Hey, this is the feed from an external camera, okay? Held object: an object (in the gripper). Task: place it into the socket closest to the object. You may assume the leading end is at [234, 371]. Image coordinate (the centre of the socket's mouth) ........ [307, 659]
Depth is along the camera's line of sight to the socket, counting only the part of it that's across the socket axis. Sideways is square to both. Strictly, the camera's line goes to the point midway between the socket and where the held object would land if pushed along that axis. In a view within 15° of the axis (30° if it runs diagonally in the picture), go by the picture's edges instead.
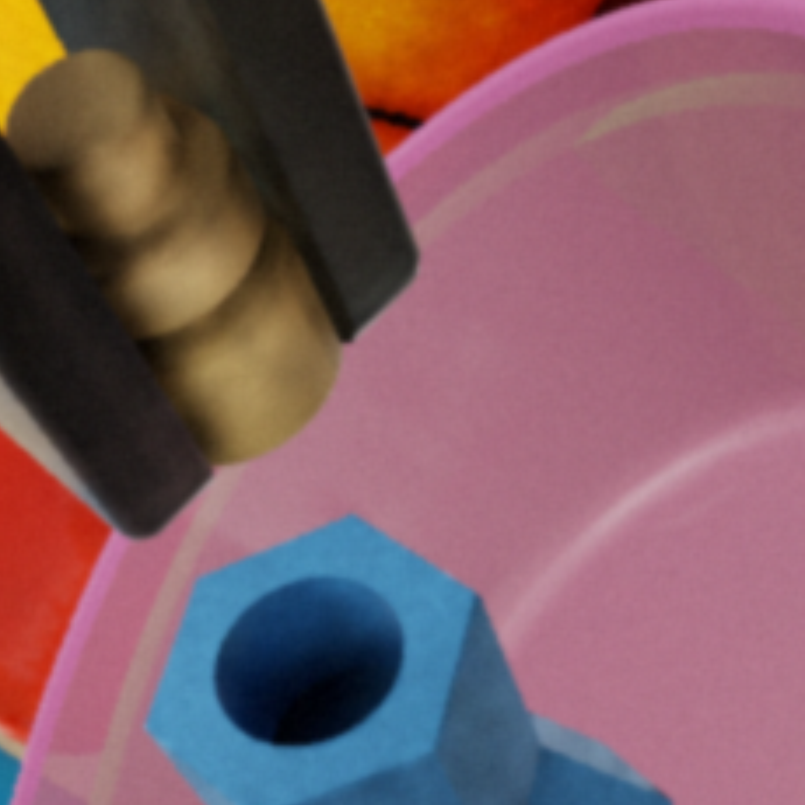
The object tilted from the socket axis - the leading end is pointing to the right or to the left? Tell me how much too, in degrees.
right, 2°
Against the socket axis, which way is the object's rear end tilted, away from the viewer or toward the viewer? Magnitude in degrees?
toward, 5°
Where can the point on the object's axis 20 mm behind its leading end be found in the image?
[107, 159]
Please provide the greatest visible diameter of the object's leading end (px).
232 px
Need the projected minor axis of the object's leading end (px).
176 px
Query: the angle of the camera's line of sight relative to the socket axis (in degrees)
38°
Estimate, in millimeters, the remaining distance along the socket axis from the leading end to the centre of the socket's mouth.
32.3 mm
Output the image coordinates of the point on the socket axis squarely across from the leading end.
[155, 404]
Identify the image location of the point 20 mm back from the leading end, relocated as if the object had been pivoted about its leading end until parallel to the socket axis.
[110, 133]
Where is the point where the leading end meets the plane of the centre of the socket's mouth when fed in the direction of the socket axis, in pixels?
[371, 634]
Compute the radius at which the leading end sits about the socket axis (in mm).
5.7 mm
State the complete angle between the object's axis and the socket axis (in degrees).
6°
